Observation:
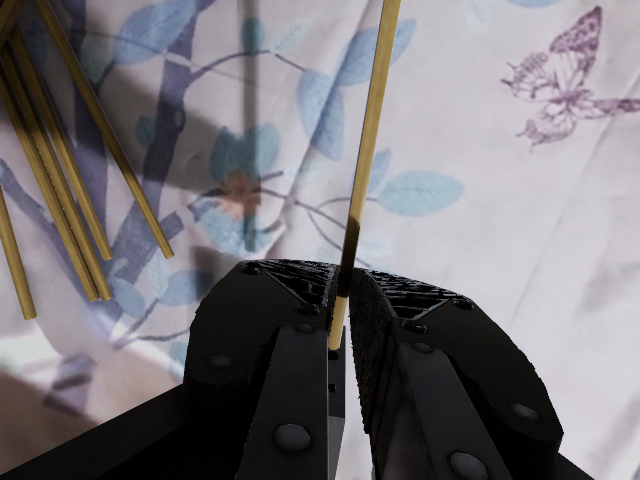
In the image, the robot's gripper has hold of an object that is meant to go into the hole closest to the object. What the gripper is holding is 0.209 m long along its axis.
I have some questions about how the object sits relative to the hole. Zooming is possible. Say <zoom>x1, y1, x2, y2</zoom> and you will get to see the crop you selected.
<zoom>280, 300, 380, 400</zoom>
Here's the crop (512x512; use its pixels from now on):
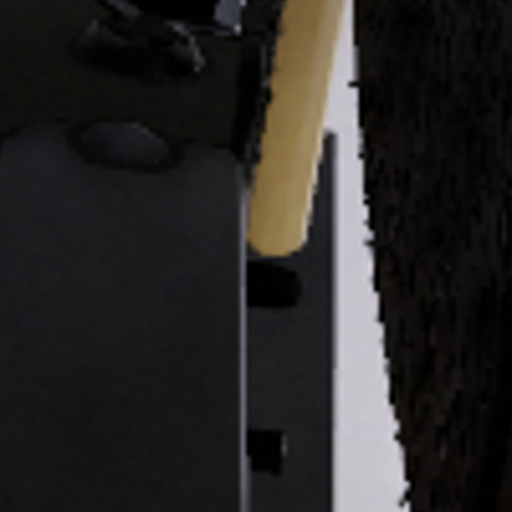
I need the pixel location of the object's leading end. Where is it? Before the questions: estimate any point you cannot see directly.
(270, 243)
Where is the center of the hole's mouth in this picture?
(264, 284)
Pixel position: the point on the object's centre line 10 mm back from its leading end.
(290, 129)
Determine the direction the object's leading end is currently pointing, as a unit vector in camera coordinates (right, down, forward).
[-0.15, 0.97, 0.21]
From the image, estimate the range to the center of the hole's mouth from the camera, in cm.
15.7 cm
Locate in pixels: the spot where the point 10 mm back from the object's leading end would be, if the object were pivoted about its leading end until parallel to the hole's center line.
(286, 135)
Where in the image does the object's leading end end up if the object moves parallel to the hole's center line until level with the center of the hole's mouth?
(260, 309)
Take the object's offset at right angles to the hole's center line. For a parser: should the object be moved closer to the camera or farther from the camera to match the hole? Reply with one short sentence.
It should be moved farther from the camera.
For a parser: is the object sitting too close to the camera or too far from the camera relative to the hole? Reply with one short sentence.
It is too close to the camera.
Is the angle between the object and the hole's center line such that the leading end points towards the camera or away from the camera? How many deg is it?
6° towards
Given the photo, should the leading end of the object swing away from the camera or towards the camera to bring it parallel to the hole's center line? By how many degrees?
6° away
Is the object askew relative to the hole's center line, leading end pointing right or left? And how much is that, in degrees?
1° left
